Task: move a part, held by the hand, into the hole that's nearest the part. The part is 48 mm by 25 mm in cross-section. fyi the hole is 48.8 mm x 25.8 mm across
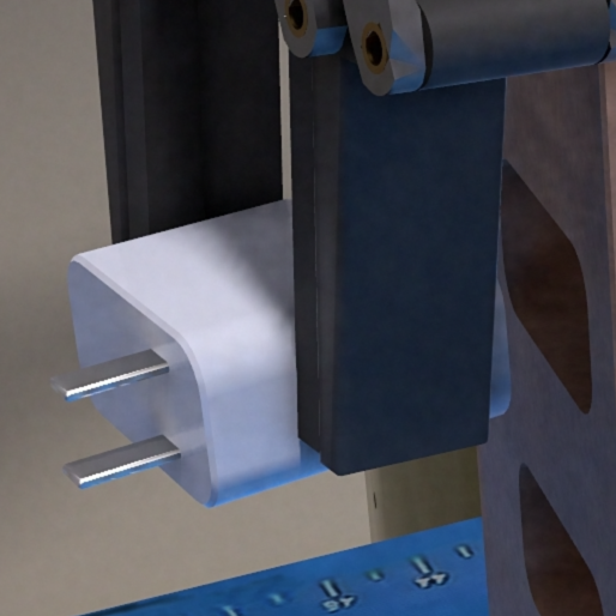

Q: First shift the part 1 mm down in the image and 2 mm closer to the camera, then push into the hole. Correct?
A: Not yet. Swing the part's tail end 7° up in the image and 14° farther from the camera, pivoting on its leading end. Then make that move, and guide it straight in.
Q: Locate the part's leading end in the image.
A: [425, 294]
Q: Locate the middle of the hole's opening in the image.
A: [542, 281]
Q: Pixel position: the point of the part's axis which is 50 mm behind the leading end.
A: [103, 388]
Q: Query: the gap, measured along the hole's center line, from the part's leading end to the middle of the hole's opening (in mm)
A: 17 mm
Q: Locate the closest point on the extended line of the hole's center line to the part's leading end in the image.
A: [429, 299]
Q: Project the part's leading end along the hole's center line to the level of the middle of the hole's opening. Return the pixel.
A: [538, 276]
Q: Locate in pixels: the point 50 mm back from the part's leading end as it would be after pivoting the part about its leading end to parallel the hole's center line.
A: [79, 349]
